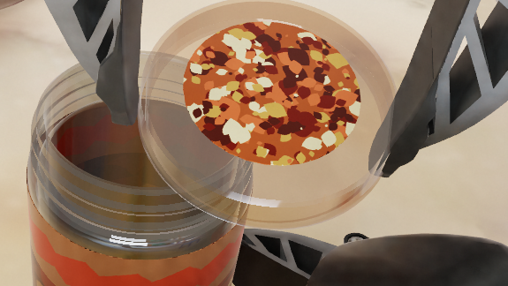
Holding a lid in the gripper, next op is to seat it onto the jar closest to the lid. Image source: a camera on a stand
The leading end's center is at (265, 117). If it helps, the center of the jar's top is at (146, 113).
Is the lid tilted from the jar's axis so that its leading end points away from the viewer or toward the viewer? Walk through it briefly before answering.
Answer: Leading end at (265, 117)
10 mm back along its center line: (271, 94)
If it were straight, that would be at (272, 87)
The difference has a component of 6.0 px toward the viewer
At about 2.5 px/mm, that's 6.0 / 2.5 = 2.4 mm
Its top leans asin(2.4 / 10) = 14° that way, so its leading end points away from the viewer
Answer: Away

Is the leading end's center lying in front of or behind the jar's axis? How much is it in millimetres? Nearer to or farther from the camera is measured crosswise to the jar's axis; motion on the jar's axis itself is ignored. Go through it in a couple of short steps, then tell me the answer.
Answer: Leading end at (265, 117), jar at (146, 113)
Gap along the axis ≈ 8.1 mm
Pushed straight on, it lands at (260, 140)
Its miss has a component of 9.2 px toward the viewer
Scale that way ≈ 2.49 px/mm
Offset = 9.2 / 2.49 = 3.7 mm
Answer: 3.7 mm in front
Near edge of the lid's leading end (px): (255, 230)
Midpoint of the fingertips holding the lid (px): (265, 117)
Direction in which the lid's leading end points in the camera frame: [-0.09, 0.55, 0.83]
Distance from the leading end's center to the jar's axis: 31.3 mm
